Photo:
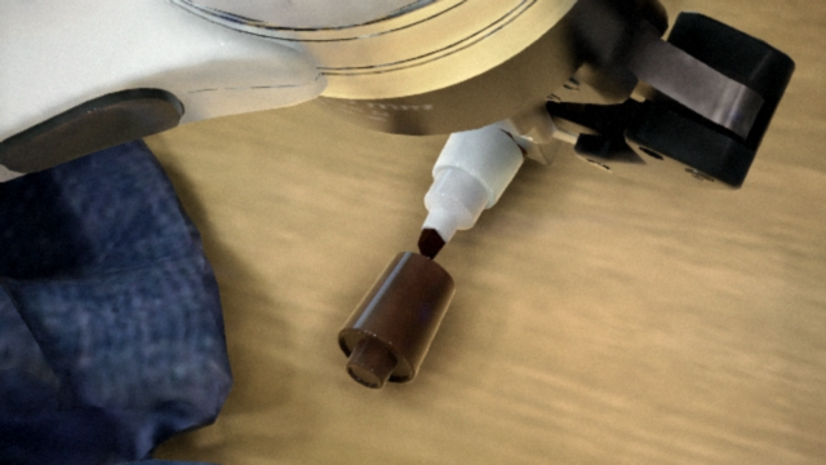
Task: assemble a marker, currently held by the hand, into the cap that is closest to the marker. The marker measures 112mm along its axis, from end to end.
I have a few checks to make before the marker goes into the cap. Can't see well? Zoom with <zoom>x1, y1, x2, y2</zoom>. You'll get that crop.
<zoom>340, 140, 530, 330</zoom>
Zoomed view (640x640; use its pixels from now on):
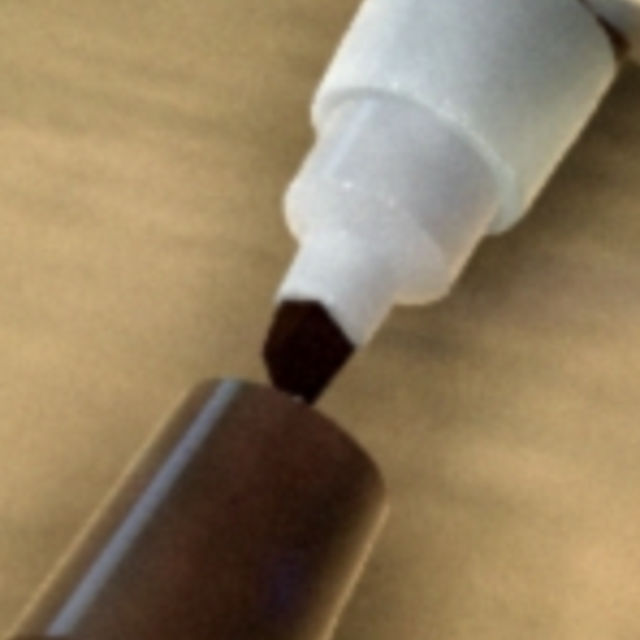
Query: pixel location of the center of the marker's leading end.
(277, 405)
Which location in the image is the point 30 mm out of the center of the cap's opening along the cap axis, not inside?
(491, 101)
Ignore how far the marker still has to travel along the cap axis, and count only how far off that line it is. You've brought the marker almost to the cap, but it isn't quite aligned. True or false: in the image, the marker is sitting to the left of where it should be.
True
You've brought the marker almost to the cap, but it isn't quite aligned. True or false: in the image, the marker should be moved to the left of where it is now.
False
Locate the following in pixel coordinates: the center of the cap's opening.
(285, 451)
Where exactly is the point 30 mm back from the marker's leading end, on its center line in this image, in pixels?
(483, 57)
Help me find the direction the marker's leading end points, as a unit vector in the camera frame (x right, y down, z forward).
[-0.46, 0.76, -0.46]
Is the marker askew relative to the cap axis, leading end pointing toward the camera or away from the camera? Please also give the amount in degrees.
0 degrees
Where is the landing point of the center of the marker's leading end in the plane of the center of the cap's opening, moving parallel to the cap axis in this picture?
(257, 439)
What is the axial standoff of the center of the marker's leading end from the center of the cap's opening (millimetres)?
2.8 mm
